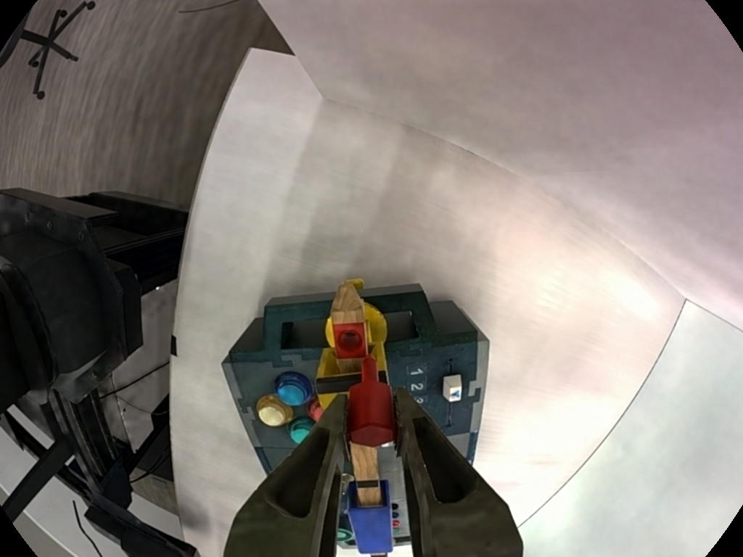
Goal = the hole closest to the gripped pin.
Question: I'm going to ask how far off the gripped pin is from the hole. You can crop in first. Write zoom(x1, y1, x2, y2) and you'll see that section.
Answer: zoom(300, 300, 400, 400)
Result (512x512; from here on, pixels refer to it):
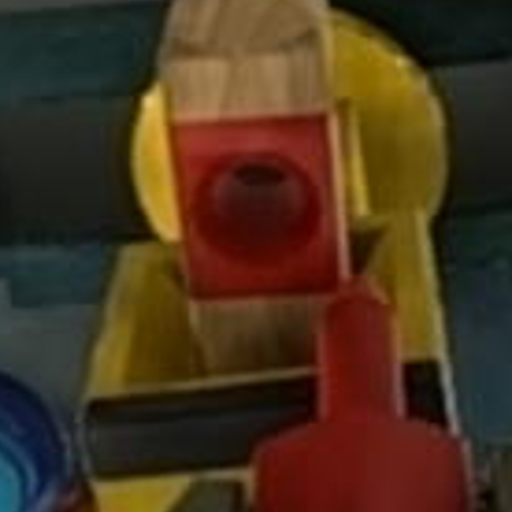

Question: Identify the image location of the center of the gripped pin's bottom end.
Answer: (357, 284)

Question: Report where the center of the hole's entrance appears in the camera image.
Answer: (257, 210)

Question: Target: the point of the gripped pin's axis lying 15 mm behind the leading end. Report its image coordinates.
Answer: (361, 407)

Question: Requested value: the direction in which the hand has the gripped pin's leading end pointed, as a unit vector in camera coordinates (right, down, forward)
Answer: [-0.03, -0.50, 0.87]

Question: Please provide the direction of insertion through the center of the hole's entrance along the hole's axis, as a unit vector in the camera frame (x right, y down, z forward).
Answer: [-0.03, -0.26, 0.97]

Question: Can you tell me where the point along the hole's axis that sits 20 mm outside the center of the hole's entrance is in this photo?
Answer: (247, 315)

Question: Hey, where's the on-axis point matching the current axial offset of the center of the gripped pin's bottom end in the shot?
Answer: (252, 263)

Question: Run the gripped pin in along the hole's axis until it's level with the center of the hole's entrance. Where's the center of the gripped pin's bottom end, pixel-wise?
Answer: (355, 231)

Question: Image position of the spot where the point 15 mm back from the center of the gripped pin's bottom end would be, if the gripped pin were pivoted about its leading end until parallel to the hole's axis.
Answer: (360, 373)

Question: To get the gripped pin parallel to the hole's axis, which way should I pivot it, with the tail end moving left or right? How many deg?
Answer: 1° left

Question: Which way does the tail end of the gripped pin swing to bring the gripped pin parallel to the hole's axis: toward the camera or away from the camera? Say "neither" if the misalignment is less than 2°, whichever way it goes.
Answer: Toward

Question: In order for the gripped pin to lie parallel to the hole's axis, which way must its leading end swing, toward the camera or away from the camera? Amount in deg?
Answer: 15° away

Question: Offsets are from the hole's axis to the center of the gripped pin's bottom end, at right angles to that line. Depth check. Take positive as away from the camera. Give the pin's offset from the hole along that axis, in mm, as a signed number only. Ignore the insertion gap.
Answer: +2.0

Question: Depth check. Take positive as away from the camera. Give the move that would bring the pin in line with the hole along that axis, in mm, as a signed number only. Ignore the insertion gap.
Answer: -2.0

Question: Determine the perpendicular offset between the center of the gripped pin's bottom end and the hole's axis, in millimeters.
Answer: 9.9
